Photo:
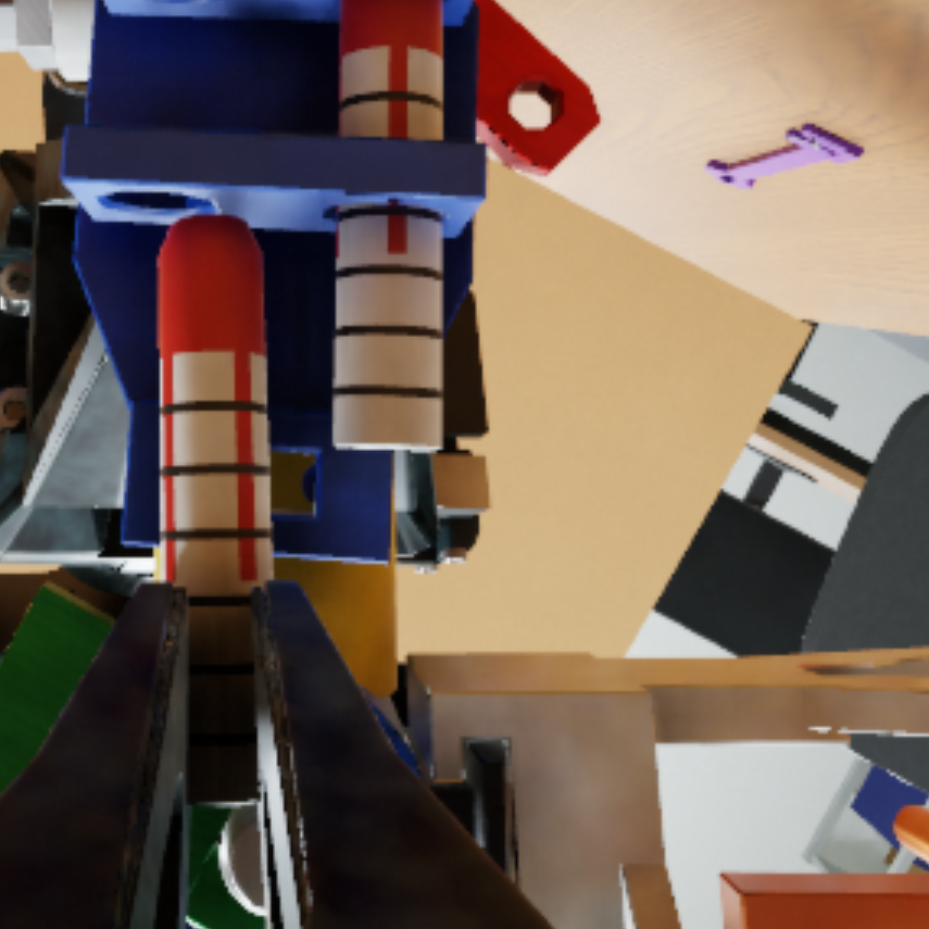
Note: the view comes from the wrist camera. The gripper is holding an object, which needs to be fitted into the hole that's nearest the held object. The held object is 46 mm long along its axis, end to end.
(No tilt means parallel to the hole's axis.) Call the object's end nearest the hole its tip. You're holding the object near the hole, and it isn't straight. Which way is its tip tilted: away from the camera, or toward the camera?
away
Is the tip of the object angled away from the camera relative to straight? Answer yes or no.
yes
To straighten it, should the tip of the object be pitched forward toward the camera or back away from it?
The tip should be pitched forward toward the camera.
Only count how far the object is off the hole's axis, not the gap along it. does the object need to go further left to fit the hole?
yes
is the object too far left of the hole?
no
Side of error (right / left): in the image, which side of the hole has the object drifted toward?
Right
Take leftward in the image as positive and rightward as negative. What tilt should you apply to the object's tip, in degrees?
-4°
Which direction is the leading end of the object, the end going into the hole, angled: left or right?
left
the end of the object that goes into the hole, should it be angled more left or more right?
right
